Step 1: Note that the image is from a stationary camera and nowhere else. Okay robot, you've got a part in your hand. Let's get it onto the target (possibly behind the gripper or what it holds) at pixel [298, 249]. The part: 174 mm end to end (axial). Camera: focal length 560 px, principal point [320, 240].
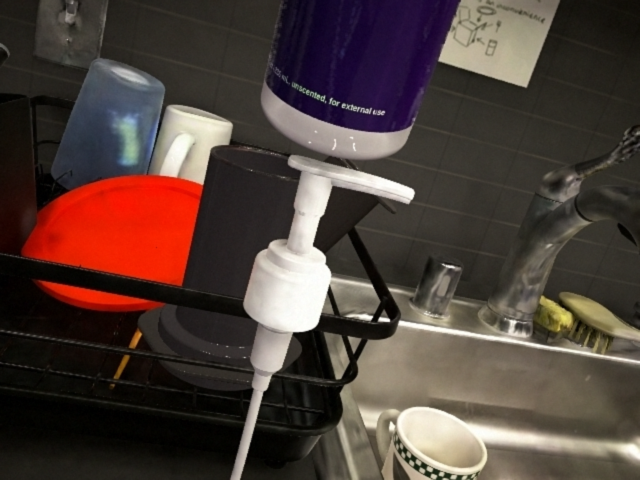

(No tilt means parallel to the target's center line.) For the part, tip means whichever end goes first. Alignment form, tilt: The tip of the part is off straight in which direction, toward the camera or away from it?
The tip is off straight by 17.1° away from the camera.
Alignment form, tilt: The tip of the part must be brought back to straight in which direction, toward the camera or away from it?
The tip must be brought back 17.1° toward the camera.
